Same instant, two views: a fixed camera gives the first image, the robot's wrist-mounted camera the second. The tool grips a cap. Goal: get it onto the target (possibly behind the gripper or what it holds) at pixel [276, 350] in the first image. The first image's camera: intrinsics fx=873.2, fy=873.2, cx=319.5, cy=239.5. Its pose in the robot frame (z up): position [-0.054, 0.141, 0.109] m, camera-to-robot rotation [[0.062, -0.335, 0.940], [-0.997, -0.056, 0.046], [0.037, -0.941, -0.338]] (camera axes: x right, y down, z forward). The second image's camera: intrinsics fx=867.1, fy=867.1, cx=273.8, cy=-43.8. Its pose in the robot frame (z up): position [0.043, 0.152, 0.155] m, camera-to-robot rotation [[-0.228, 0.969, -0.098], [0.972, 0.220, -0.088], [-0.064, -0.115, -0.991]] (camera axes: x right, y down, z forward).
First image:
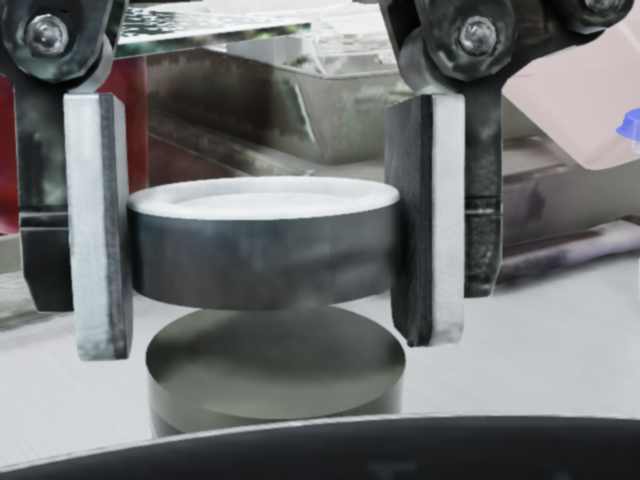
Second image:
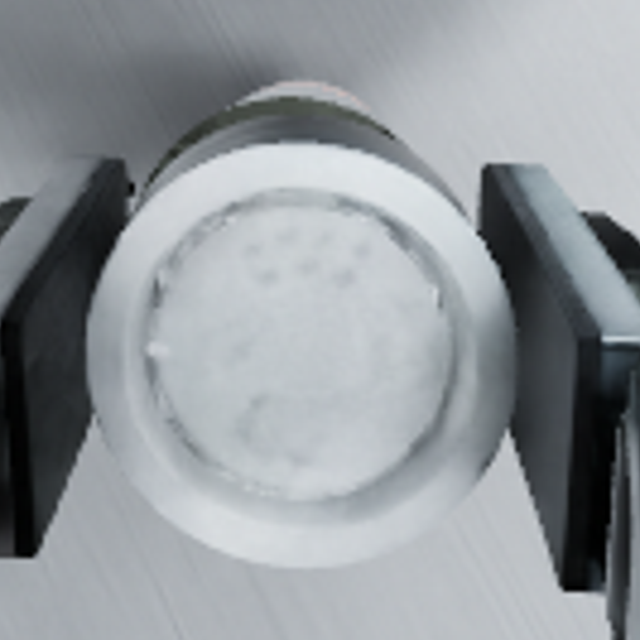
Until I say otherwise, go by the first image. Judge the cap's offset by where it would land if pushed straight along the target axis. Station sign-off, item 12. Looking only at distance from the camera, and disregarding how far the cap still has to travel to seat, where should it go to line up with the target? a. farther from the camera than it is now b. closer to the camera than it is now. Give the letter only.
b

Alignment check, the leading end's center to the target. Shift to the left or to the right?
right

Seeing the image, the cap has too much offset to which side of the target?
The left

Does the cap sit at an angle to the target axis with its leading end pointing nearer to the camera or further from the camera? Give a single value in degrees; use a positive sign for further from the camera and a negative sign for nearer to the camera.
-9

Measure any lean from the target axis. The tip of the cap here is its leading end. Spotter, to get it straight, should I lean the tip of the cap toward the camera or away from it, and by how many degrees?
Away from the camera, 9°

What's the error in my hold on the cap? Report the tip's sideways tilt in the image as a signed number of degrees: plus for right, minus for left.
3°

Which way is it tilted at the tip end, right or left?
right
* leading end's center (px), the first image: (267, 275)
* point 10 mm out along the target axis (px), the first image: (278, 292)
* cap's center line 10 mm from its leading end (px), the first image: (265, 211)
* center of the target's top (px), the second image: (290, 263)
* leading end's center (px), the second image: (299, 299)
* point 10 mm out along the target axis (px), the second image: (285, 285)
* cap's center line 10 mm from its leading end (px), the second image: (298, 346)
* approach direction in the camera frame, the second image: [0.06, 0.12, 0.99]
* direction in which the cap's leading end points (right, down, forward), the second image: [0.04, -0.05, 1.00]
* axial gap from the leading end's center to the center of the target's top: 12.4 mm
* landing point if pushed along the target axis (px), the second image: (303, 271)
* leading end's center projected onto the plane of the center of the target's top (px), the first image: (265, 348)
